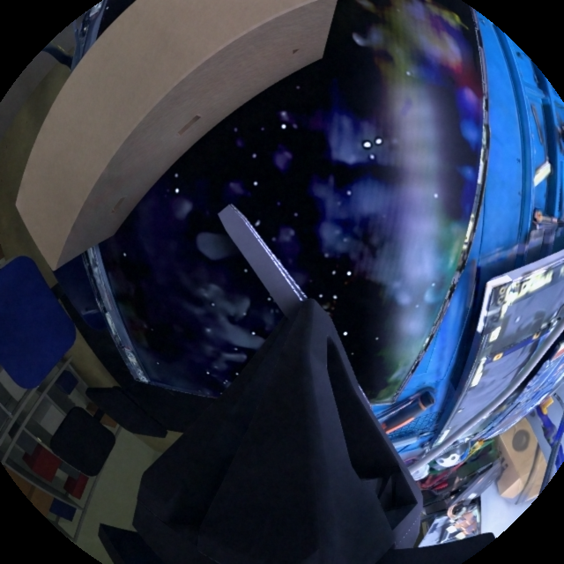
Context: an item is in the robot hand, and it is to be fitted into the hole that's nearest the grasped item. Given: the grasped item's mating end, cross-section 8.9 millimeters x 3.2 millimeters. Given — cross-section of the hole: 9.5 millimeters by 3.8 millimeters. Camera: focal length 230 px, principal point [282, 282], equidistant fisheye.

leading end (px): [224, 208]
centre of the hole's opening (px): [187, 125]
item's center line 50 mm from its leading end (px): [306, 320]
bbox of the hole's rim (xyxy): [174, 115, 201, 136]
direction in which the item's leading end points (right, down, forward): [-0.56, -0.77, -0.29]
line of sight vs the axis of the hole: 66.3°
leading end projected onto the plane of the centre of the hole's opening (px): [173, 142]
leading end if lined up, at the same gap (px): [241, 195]

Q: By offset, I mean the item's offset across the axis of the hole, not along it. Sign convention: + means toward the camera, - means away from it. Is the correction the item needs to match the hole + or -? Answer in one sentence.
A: The correction is +.

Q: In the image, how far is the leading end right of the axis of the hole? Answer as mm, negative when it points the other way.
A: -7.0

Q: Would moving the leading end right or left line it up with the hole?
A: right

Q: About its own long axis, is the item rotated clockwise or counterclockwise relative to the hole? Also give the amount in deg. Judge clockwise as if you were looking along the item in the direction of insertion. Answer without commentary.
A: counterclockwise, 10.4°

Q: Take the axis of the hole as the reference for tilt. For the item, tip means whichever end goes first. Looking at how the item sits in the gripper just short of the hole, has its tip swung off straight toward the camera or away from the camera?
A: Its tip has swung 4.7° away from the camera.

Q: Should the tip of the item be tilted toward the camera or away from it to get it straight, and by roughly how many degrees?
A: Toward the camera, 4.7°
